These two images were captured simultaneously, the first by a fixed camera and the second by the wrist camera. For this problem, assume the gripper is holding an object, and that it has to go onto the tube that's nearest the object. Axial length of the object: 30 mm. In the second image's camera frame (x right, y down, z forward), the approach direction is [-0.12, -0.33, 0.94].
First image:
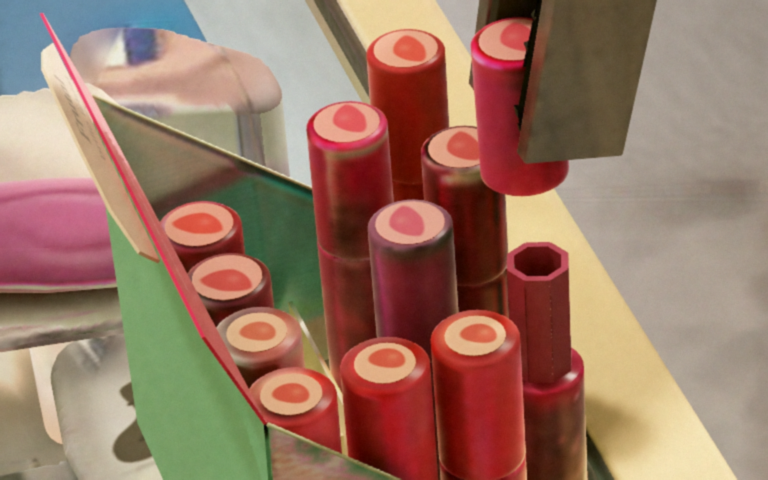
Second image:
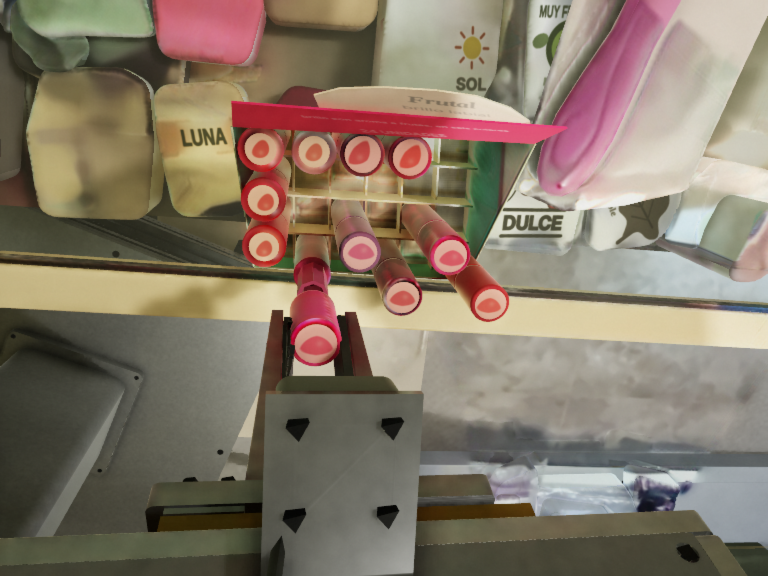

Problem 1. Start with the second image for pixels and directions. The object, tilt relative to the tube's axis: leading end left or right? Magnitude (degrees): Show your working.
Leading end at [312, 311]
30 mm back along its center line: [316, 343]
If it were straight, that would be at [313, 344]
The difference has a component of 2.7 px right
At about 3.1 px/mm, that's 2.7 / 3.1 = 0.9 mm
Its back end leans asin(0.9 / 30) = 2° that way, so its leading end points left
So: 2° left
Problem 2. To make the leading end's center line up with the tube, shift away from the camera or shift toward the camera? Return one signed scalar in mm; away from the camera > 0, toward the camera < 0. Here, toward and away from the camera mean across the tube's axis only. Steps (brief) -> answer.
The second image: leading end at [312, 311], tube at [312, 295]
The first image: leading end at [524, 171], tube at [537, 260]
Let g be the gap along the axis, d the offset away from the second image's camera, and s the offset to the right in the second image
s ≈ -0.3 mm
In the second image it looks 5.8 mm out along the axis: 0.34 g + 0.94 d = 5.8
In the first image it looks 17.1 mm out along the axis: 0.78 g + 0.26 d + 0.57 s = 17.1
Solving: g = 22.8 mm, d = -2.1 mm
So: 2.1
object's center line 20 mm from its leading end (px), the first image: [518, 85]
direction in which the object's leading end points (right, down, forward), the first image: [0.08, 0.80, 0.60]
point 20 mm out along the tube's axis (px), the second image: [313, 313]
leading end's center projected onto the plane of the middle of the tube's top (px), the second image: [312, 290]
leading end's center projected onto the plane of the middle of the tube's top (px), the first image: [528, 264]
